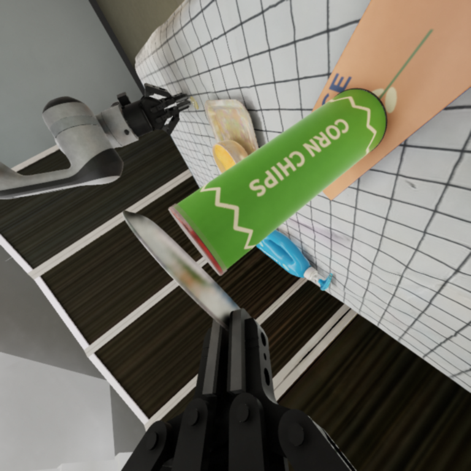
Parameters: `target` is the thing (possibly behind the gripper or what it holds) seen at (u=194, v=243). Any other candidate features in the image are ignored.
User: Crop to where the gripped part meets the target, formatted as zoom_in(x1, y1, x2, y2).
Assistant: zoom_in(80, 180, 300, 400)
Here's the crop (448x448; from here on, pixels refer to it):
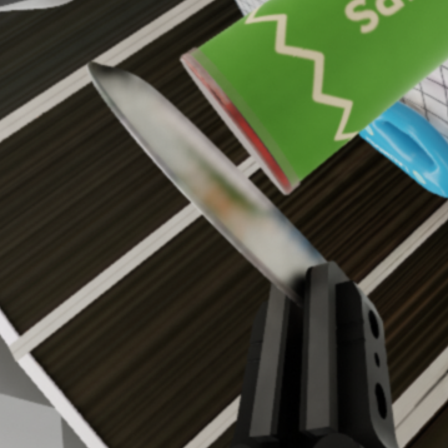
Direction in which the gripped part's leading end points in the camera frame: [0.69, -0.69, 0.21]
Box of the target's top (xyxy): [178, 57, 286, 196]

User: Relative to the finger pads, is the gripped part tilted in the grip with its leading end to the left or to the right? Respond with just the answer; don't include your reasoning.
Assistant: Right
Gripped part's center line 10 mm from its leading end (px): (225, 195)
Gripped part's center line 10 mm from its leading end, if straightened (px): (223, 193)
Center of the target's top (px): (233, 129)
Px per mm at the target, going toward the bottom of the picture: 2.5
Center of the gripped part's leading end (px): (243, 177)
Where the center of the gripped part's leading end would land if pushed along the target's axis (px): (260, 164)
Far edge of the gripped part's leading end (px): (242, 171)
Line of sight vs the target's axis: 88.1°

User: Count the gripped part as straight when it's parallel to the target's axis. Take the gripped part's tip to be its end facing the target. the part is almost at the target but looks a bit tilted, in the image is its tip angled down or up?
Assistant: its tip is angled up.

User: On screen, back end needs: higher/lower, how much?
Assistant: Higher, 6.5°
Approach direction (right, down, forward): [0.77, -0.60, 0.22]
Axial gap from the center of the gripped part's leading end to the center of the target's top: 8.4 mm
